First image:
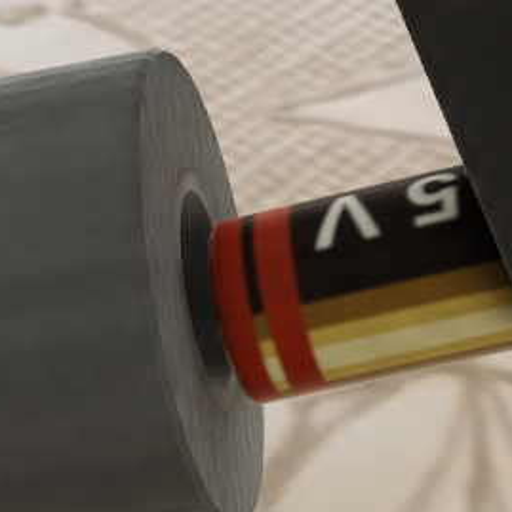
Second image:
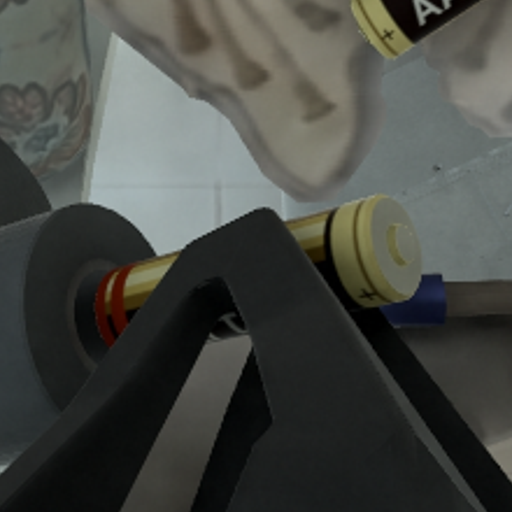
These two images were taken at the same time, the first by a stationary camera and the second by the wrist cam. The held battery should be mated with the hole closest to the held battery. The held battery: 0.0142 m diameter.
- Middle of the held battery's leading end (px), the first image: (230, 315)
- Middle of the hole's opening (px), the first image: (207, 290)
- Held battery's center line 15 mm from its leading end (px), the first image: (423, 272)
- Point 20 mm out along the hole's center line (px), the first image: (468, 247)
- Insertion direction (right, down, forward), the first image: [-0.97, 0.14, 0.21]
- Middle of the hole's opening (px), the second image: (108, 319)
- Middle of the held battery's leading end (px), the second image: (123, 314)
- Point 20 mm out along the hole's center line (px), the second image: (214, 292)
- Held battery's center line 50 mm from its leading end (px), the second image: (405, 243)
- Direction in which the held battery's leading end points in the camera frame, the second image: [-0.80, 0.29, 0.52]
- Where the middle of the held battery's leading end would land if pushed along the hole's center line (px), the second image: (116, 315)
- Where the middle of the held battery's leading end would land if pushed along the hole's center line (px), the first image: (211, 318)

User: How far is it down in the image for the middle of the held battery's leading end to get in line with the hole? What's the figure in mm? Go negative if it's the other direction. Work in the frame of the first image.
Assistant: -2.1

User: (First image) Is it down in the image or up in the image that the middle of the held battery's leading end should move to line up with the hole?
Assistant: Up

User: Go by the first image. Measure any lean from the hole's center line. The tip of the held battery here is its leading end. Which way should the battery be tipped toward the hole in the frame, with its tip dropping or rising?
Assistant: rising

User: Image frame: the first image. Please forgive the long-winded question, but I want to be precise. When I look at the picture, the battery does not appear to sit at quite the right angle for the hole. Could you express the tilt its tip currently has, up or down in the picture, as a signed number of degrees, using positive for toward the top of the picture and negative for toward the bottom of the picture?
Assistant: -3.5°

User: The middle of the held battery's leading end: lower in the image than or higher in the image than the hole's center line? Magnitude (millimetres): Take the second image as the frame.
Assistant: Higher, 0.2 mm

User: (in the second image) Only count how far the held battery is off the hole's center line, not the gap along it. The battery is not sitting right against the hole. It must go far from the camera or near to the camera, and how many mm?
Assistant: Near to the camera, by 2.1 mm.

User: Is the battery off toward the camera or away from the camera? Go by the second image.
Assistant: away from the camera
